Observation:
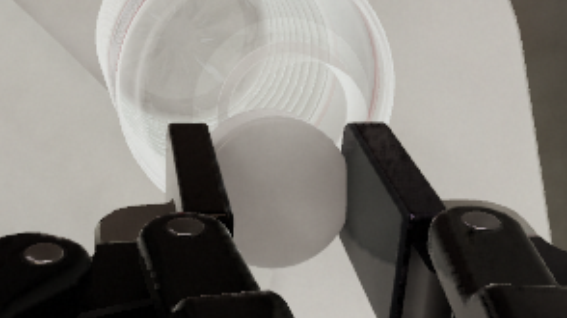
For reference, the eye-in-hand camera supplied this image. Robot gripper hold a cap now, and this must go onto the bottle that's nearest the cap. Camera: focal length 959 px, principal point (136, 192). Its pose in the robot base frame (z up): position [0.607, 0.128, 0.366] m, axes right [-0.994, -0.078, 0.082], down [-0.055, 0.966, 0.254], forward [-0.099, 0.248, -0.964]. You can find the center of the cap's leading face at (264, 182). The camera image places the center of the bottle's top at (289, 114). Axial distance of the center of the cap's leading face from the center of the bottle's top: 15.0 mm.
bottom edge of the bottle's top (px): (286, 184)
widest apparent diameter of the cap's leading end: 150 px
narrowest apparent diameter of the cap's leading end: 145 px
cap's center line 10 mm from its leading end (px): (273, 191)
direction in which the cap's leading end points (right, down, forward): [-0.03, -0.17, 0.99]
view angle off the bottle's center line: 17°
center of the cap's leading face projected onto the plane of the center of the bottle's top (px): (248, 164)
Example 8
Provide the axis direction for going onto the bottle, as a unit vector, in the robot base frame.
[0.00, 0.00, -1.00]
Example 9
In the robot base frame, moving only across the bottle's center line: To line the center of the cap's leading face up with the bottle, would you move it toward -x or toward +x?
-x
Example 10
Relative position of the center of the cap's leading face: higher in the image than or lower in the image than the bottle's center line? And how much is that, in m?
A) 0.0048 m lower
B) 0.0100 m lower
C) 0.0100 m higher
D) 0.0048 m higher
B
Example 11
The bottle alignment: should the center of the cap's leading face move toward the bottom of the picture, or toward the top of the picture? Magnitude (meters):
up, 0.0100 m
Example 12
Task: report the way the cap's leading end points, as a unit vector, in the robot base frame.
[-0.06, 0.08, -0.99]
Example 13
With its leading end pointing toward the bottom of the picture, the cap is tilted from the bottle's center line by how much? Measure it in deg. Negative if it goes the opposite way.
5
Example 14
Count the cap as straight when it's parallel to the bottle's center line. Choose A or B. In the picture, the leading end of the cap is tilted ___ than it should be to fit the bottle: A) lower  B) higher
A
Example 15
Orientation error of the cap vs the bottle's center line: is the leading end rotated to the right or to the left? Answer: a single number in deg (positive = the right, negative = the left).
3
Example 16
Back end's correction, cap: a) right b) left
a
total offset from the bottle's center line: 0.0127 m
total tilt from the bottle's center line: 6°
